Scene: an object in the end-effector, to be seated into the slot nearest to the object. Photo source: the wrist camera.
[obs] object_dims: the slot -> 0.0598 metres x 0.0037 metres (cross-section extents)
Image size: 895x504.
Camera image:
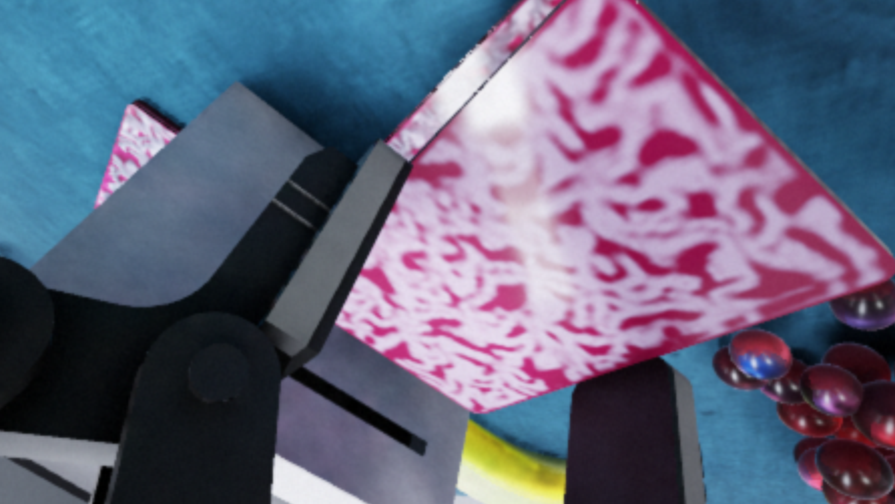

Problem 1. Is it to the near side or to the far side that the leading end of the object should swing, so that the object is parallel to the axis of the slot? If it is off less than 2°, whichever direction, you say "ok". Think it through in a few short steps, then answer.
If it were straight, the object would be seen about 39° from end-on
It's seen about 36° from end-on
Its tail end leans 39 - 36 = 3° to the near side, so its leading end points to the far side
Final answer: Near side
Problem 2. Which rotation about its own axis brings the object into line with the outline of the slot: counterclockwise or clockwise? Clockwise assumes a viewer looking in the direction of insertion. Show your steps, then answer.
Across its leading end, its midline runs from (291, 290) to (476, 410)
Matched to the slot, that would run from (290, 293) to (476, 408)
So it's rolled about 2° clockwise
Final answer: Counterclockwise
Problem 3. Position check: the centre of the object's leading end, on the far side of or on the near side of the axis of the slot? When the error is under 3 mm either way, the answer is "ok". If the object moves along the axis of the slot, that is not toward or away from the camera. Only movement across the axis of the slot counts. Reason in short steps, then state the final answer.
Leading end at (388, 353), slot at (325, 389)
Gap along the axis ≈ 21.8 mm
Pushed straight in, it lands at (344, 377)
Its miss has a component of 22.2 px to the far side
Scale that way ≈ 3.22 px/mm
Offset = 22.2 / 3.22 = 6.9 mm
Final answer: Far side
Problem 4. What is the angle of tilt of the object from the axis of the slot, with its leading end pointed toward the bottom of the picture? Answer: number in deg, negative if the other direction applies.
1
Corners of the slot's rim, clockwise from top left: (231, 324), (412, 434), (409, 447), (223, 336)
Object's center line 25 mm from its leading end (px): (450, 318)
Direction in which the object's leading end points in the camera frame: [-0.54, 0.47, 0.69]
